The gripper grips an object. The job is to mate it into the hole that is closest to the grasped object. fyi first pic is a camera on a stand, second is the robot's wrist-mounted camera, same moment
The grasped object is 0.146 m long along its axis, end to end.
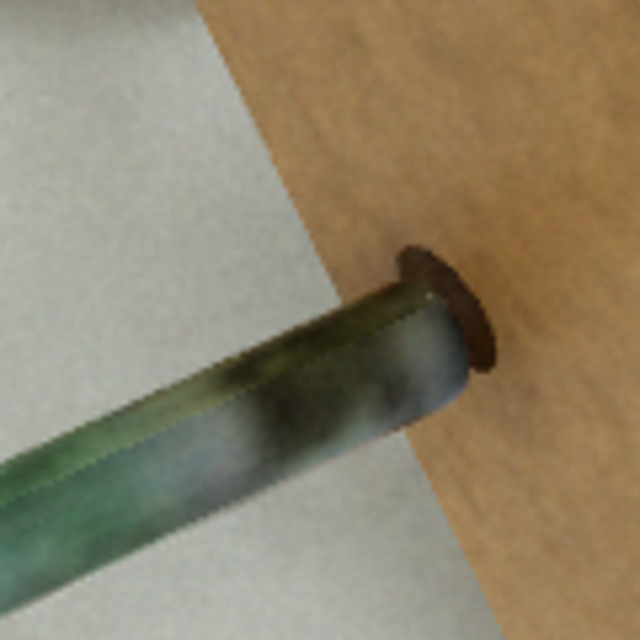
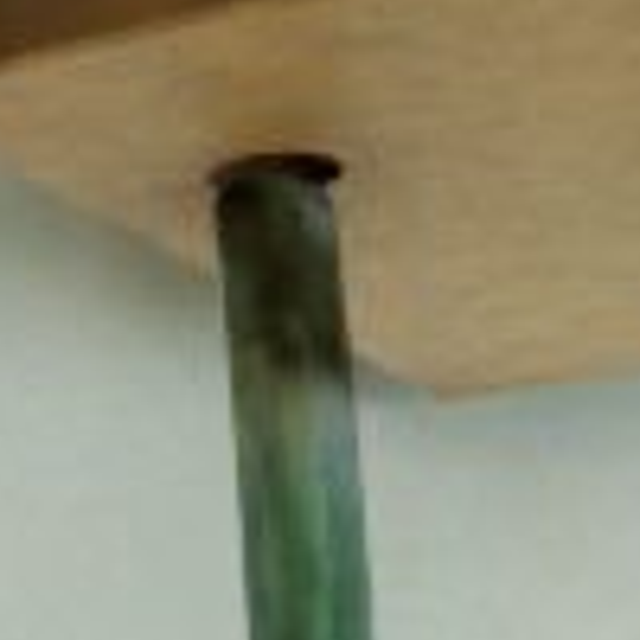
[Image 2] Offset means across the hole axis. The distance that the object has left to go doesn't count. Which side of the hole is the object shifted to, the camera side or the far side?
The far side, 1.8 mm.
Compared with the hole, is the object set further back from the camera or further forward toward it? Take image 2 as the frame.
Further back
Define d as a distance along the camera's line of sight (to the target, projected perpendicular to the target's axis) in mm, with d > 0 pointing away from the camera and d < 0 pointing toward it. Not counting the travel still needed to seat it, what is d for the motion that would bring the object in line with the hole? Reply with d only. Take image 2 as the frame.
-1.8
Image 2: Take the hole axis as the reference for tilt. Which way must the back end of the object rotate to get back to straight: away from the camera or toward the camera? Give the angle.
Away from the camera, 12°
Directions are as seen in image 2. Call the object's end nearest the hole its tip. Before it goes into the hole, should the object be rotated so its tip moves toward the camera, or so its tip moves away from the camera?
It should be rotated so its tip moves toward the camera.
